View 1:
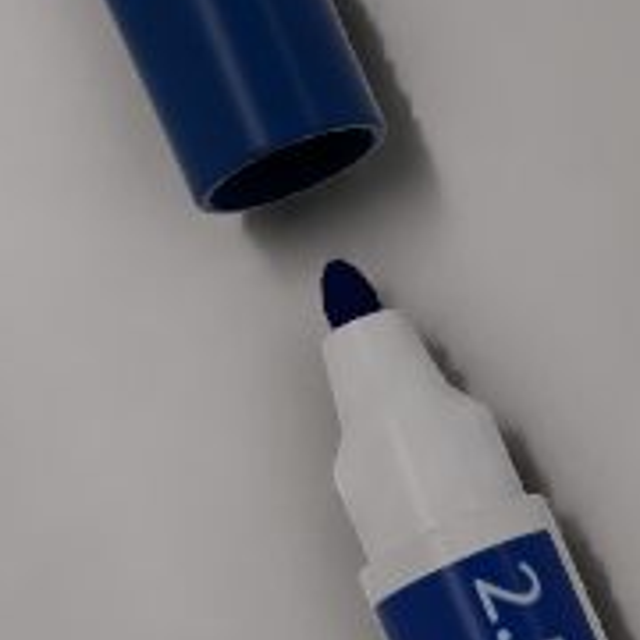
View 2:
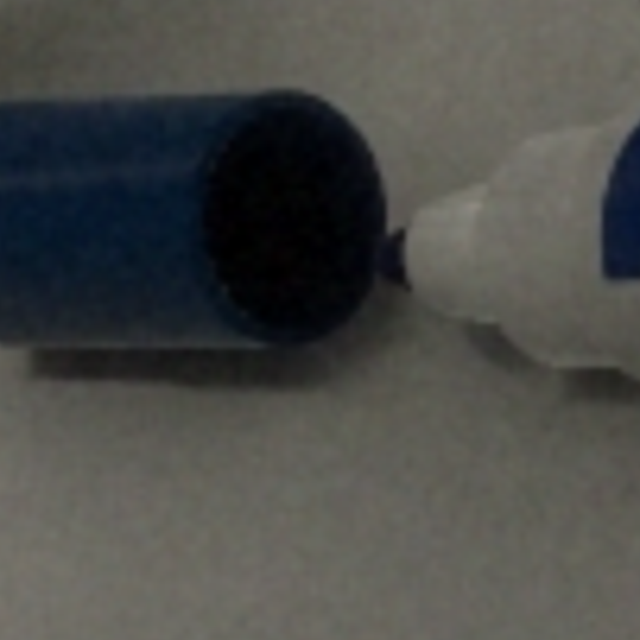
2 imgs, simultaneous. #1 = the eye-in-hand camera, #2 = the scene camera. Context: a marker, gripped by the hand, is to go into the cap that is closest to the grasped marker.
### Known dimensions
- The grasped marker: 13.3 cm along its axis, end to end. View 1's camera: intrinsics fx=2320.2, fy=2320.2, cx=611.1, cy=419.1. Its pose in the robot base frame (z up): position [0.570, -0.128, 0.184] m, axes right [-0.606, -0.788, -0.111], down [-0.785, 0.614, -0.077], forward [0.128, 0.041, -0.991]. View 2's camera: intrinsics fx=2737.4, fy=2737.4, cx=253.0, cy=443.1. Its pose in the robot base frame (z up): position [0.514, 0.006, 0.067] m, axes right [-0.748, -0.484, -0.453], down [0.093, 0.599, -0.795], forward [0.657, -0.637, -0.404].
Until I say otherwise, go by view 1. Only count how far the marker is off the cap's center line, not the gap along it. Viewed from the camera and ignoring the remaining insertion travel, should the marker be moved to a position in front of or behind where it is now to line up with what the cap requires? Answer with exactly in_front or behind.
in_front
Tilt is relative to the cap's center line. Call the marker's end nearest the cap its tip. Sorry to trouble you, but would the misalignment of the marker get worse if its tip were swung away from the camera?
Yes
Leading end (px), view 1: (332, 260)
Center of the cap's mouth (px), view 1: (292, 170)
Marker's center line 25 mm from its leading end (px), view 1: (456, 547)
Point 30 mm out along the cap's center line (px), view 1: (444, 518)
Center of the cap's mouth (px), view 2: (292, 219)
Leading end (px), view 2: (382, 259)
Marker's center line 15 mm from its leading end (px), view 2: (552, 249)
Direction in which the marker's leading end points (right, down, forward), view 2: [-0.60, -0.02, 0.80]
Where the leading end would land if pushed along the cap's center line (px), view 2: (307, 259)
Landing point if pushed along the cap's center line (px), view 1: (296, 178)
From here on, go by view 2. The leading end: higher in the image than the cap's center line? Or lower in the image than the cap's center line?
Lower
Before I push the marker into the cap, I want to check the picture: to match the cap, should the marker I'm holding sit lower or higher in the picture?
higher
